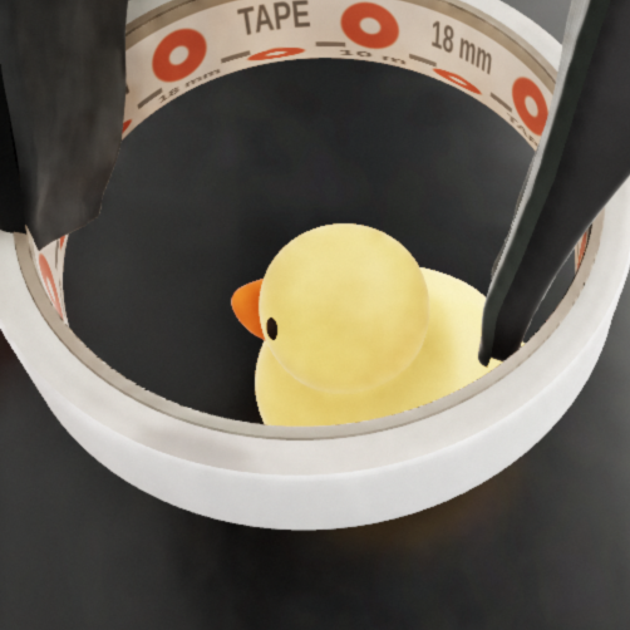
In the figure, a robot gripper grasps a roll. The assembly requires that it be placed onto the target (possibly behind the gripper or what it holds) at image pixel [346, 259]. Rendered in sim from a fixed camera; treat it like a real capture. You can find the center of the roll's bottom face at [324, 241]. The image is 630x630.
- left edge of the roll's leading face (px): [16, 252]
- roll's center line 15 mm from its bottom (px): [318, 180]
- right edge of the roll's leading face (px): [612, 231]
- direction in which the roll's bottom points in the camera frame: [-0.07, 0.58, 0.81]
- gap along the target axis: 6.2 mm
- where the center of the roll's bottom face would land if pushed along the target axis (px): [324, 266]
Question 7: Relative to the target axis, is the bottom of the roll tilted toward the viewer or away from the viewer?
away
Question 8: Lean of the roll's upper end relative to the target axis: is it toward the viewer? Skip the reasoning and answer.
yes
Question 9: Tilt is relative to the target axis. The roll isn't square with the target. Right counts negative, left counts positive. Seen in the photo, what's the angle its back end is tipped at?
2.2°
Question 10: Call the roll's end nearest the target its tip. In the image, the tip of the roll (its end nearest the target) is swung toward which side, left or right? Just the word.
right
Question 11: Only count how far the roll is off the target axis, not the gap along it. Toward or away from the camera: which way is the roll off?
Toward the camera
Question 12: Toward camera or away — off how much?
1.2 mm toward the camera.
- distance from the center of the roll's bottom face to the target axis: 3.5 mm
